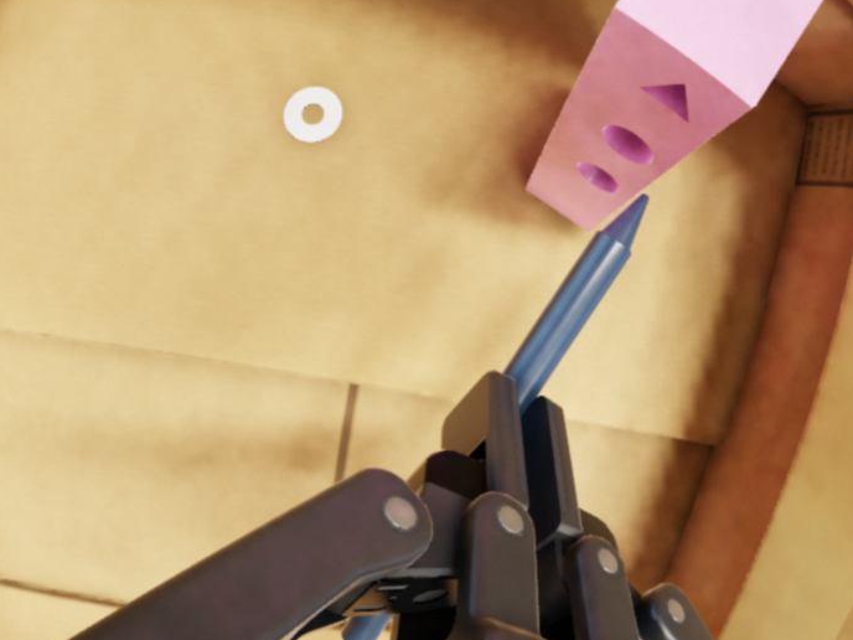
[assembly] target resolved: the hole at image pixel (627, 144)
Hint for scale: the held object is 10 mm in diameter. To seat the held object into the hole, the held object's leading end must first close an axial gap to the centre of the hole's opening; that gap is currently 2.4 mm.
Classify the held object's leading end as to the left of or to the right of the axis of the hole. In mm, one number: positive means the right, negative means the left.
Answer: 10.0
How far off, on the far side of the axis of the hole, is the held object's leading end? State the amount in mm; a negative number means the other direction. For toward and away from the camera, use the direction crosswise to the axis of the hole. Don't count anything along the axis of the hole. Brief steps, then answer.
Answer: Leading end at (646, 195), hole at (627, 144)
Gap along the axis ≈ 2.4 mm
Pushed straight in, it lands at (651, 187)
Its miss has a component of 22.3 px further from the camera
Scale that way ≈ 1.85 px/mm
Offset = 22.3 / 1.85 = 12.1 mm
=> 12.1
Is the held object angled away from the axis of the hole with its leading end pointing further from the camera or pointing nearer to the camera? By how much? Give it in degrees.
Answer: Nearer, 6 deg
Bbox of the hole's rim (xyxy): [602, 125, 652, 164]
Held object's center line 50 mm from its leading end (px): (529, 369)
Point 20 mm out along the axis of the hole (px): (578, 213)
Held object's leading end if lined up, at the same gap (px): (621, 152)
